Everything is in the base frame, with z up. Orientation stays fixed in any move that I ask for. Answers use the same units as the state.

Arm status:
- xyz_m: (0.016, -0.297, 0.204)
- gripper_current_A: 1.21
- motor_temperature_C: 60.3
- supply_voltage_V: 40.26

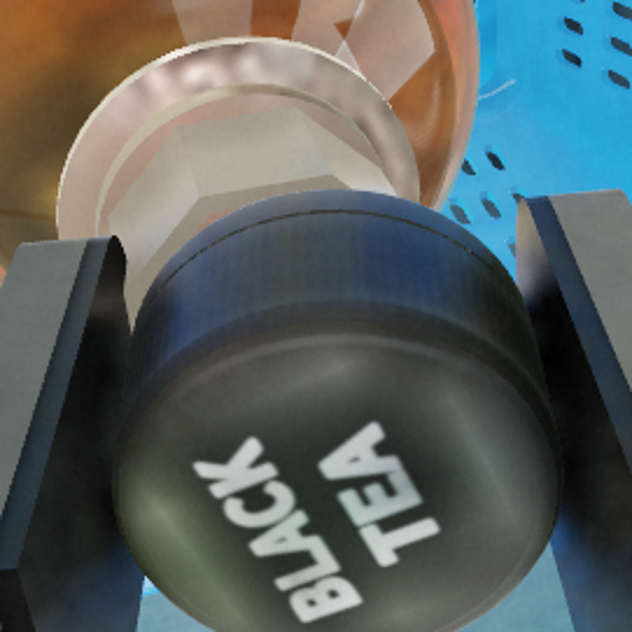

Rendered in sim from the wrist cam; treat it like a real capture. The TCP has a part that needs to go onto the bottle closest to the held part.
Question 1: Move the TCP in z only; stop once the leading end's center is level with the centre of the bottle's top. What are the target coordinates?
(0.016, -0.297, 0.200)
